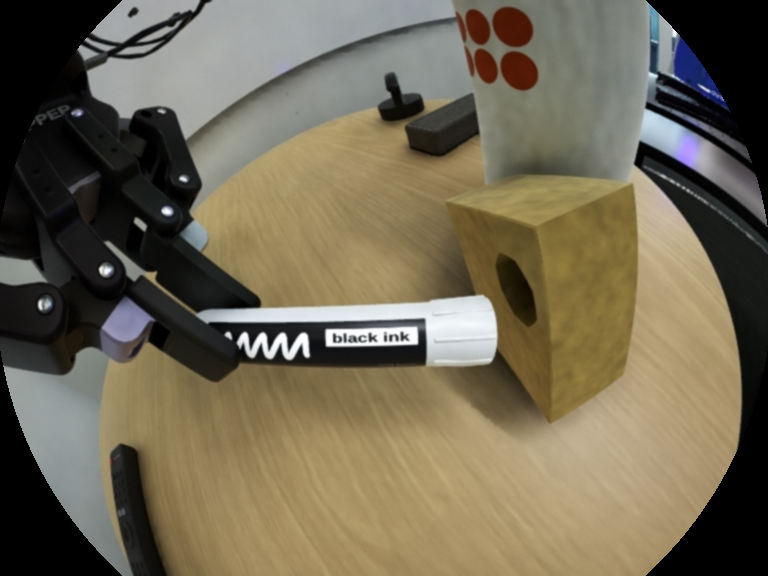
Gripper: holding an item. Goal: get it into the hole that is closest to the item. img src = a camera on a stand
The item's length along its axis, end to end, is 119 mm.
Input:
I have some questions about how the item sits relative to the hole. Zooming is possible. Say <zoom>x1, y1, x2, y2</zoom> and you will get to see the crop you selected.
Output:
<zoom>240, 140, 630, 530</zoom>
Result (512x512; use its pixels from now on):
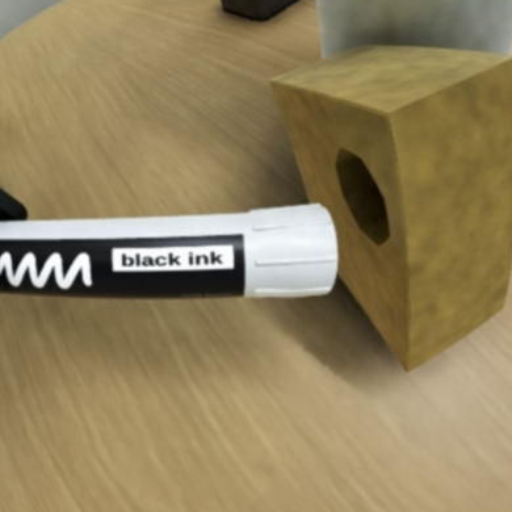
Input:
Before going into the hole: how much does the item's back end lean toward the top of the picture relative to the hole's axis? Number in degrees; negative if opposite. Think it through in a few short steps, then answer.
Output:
Leading end at (323, 249)
50 mm back along its center line: (92, 258)
If it were straight, that would be at (114, 332)
The difference has a component of 76.1 px toward the top of the picture
At about 4.46 px/mm, that's 76.1 / 4.46 = 17.1 mm
Its back end leans asin(17.1 / 50) = 20° that way, so its leading end points toward the bottom of the picture
Final answer: 20
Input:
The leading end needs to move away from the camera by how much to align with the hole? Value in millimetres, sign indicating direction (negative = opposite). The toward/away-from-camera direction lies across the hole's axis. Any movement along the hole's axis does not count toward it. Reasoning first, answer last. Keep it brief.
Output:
Leading end at (323, 249), hole at (361, 197)
Gap along the axis ≈ 13.1 mm
Pushed straight in, it lands at (374, 224)
Its miss has a component of 1.4 px nearer to the camera
Scale that way ≈ 1.54 px/mm
Offset = 1.4 / 1.54 = 0.9 mm
Final answer: 0.9
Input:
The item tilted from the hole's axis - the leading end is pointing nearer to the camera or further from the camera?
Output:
Further
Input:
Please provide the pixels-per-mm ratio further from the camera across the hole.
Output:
1.5
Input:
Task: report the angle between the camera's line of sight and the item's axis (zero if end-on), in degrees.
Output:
73°
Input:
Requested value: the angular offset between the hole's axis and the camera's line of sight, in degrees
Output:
70°
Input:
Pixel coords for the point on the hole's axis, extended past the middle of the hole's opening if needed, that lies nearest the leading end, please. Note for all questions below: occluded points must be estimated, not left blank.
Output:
(310, 221)
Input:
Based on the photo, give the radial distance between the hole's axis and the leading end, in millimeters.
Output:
6.9 mm
